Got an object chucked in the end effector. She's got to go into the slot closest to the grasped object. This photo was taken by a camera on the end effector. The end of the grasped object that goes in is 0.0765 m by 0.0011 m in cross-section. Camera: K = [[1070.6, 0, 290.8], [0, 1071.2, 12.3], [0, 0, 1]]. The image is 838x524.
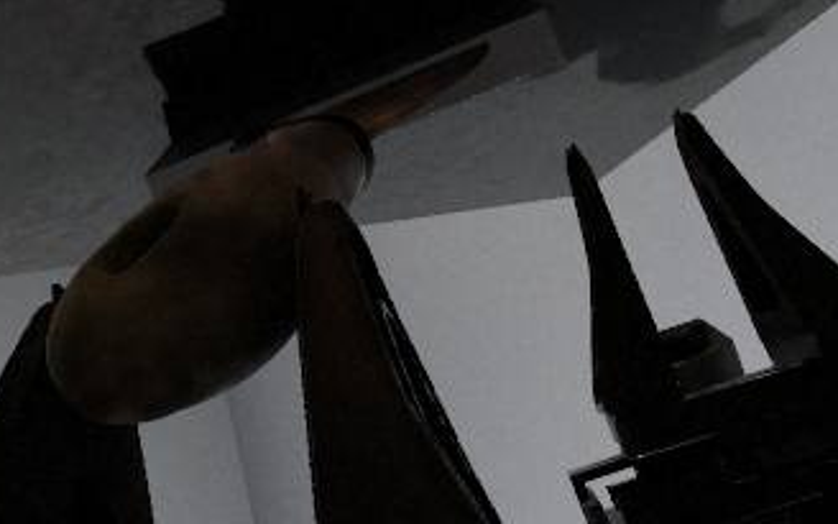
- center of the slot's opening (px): (357, 98)
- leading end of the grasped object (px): (359, 102)
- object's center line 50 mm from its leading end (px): (336, 131)
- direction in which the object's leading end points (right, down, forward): [0.16, -0.05, 0.99]
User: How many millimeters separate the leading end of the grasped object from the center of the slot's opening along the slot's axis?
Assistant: Unclear from nearly end-on: roughly 0 to 24 mm. A side view would help.
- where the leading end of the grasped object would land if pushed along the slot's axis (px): (359, 100)
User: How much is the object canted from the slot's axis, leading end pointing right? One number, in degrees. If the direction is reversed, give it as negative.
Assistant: 5.3
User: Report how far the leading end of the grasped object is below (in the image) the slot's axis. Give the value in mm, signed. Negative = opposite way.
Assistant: 0.4
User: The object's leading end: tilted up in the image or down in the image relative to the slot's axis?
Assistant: down
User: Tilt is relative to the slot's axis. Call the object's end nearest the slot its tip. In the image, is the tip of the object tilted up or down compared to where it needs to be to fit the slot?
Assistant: down
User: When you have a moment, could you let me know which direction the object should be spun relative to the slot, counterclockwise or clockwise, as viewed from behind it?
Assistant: Clockwise
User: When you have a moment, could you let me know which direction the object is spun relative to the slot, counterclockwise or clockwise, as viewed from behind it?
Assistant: Counterclockwise
